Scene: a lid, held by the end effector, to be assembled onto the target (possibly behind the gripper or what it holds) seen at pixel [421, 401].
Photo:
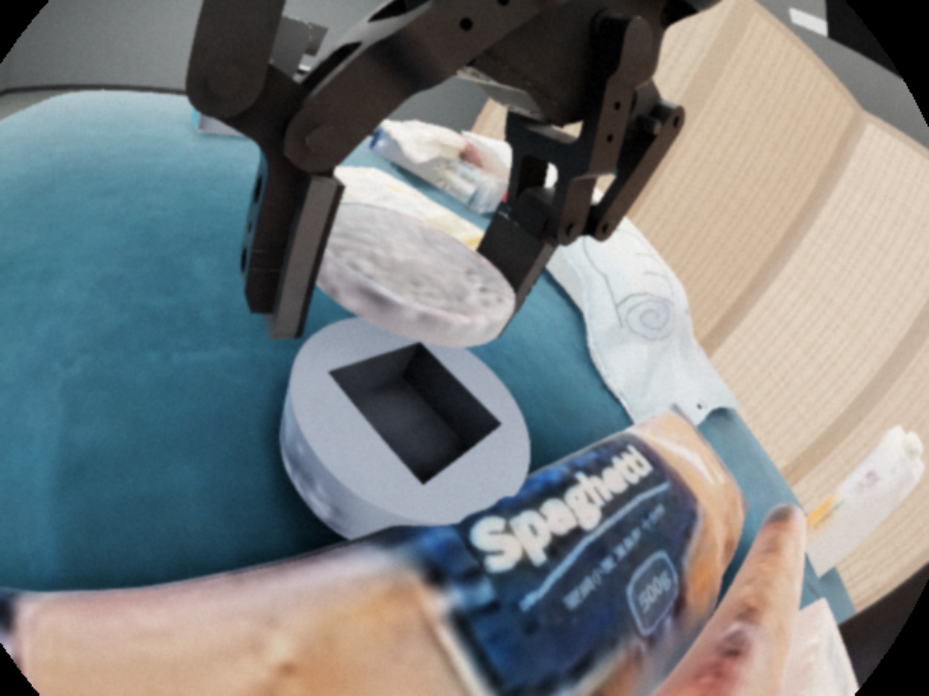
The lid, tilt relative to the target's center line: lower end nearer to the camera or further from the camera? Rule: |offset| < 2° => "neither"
neither
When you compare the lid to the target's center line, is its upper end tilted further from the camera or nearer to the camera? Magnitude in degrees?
Further, 1°
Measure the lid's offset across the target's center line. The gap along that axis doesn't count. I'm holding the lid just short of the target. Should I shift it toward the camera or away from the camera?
I should shift it toward the camera.
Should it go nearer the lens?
Yes
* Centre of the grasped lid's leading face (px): (406, 271)
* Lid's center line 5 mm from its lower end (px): (413, 255)
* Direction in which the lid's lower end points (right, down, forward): [-0.44, 0.72, 0.53]
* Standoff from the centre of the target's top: 12.9 mm
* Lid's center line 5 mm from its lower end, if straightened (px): (413, 255)
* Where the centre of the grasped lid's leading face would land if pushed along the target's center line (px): (389, 308)
